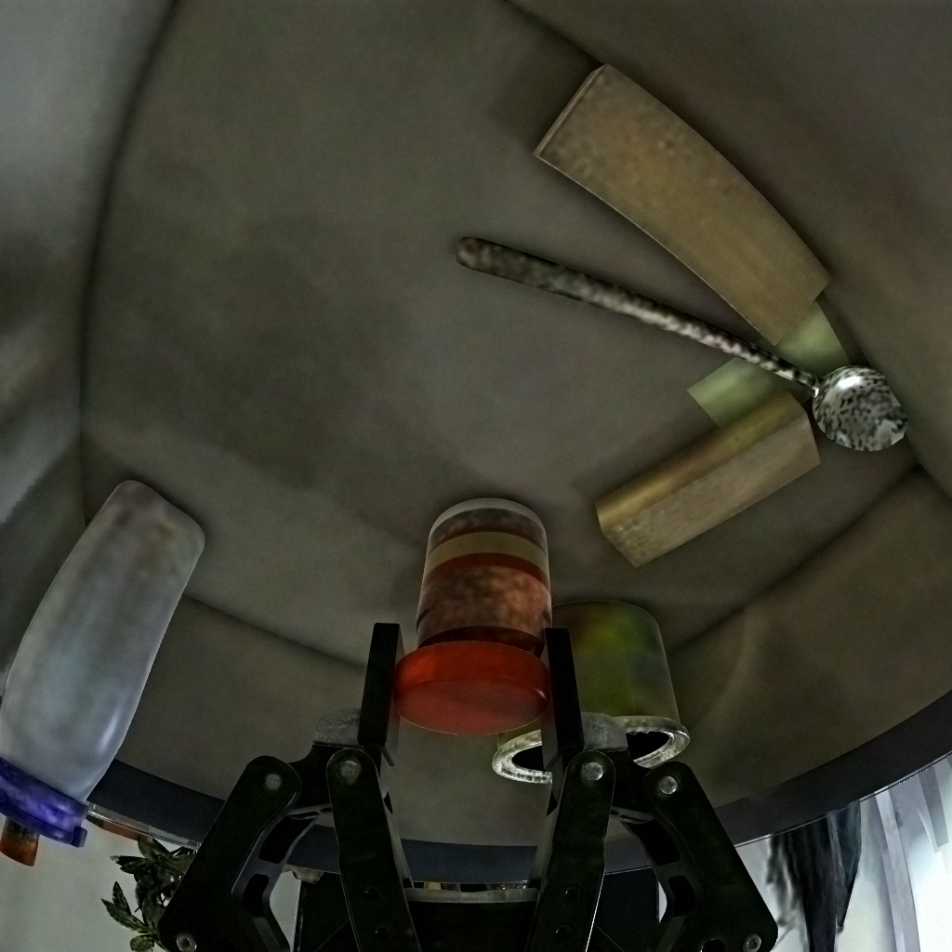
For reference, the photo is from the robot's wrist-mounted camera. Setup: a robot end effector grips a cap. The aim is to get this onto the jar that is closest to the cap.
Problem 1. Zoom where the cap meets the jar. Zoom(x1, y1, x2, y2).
zoom(360, 520, 630, 790)
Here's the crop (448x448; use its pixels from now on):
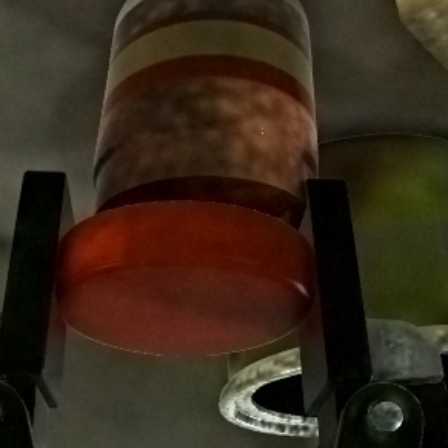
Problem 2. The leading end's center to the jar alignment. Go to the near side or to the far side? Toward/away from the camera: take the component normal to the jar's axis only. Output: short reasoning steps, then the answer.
Leading end at (184, 262), jar at (202, 232)
Gap along the axis ≈ 7.2 mm
Pushed straight on, it lands at (185, 225)
Its miss has a component of 6.9 px to the near side
Scale that way ≈ 2.56 px/mm
Offset = 6.9 / 2.56 = 2.7 mm
=> far side
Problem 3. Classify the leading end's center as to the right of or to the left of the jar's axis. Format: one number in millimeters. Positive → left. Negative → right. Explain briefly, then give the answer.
Leading end at (184, 262), jar at (202, 232)
Gap along the axis ≈ 7.2 mm
Pushed straight on, it lands at (185, 225)
Its miss has a component of 17.9 px left
Scale that way ≈ 5.69 px/mm
Offset = 17.9 / 5.69 = 3.1 mm
=> 3.1
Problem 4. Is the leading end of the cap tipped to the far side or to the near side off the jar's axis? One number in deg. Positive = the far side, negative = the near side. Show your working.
Leading end at (184, 262)
10 mm back along its center line: (183, 315)
If it were straight, that would be at (183, 315)
The difference has a component of 0.4 px to the near side
At about 2.14 px/mm, that's 0.4 / 2.14 = 0.2 mm
Its tail end leans asin(0.2 / 10) = 1° that way, so its leading end points to the far side
=> 1
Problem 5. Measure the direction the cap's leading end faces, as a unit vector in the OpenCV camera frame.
[0.01, -0.63, 0.77]
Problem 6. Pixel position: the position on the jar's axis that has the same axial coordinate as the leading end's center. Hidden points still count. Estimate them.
(202, 268)
